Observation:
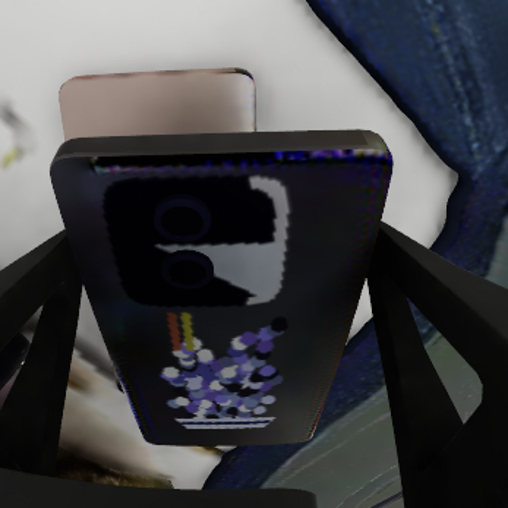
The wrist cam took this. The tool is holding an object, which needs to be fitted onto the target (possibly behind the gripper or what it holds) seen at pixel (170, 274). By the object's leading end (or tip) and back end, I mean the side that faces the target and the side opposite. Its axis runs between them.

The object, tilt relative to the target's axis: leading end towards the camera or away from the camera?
Towards

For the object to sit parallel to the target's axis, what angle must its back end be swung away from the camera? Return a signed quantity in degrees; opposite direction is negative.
-12

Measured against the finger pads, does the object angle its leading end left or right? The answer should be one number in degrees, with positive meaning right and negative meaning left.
0

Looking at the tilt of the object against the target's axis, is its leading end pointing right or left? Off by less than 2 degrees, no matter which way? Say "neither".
neither

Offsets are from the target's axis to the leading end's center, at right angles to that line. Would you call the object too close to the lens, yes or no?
Yes

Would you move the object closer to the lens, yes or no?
No

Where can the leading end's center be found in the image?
[226, 340]

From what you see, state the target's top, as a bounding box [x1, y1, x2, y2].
[54, 71, 256, 396]

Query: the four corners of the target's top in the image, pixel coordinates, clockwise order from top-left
[54, 82], [256, 71], [254, 396], [118, 395]

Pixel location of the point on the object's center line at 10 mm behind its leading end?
[226, 365]

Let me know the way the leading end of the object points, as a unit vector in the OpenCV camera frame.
[0.02, -0.54, 0.84]

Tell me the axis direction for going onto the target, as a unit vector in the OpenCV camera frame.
[0.03, -0.36, 0.93]

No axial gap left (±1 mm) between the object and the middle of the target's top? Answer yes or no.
No

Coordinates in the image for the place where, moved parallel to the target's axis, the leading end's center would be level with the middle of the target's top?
[225, 273]

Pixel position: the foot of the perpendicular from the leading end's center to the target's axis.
[160, 341]

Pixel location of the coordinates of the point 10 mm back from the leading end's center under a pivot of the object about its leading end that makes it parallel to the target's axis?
[226, 362]
